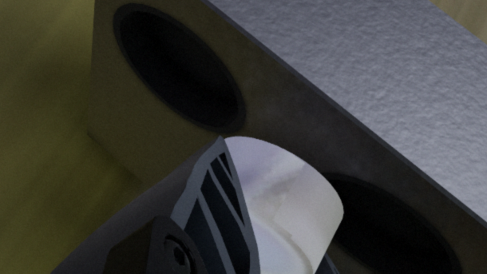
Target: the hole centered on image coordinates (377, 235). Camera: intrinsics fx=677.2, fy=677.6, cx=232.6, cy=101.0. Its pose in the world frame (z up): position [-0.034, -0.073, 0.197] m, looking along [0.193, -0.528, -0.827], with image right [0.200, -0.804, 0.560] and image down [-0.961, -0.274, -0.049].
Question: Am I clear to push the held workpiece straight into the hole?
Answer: Not yet. Swing the held workpiece's back end 7° left, pivoting on its leading end. Move the held workpiece 21 mm right and 5 mm farther from the camera. Then slide it straight in.

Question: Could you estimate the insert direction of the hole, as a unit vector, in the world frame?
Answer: [0.85, -0.53, 0.00]

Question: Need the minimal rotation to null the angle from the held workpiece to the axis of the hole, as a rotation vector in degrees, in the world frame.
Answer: [-3, -5, -5]

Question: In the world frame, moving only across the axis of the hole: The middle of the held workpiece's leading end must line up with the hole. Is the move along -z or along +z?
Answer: +z

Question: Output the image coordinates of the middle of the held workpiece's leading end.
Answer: (278, 181)

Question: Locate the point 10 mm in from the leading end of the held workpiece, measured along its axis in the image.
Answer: (253, 224)

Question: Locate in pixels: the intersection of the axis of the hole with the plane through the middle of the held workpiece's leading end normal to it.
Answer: (362, 257)

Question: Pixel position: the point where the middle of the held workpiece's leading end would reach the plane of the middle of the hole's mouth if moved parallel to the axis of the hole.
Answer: (294, 160)

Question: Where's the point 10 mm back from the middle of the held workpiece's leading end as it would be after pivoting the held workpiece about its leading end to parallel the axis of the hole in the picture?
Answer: (247, 220)
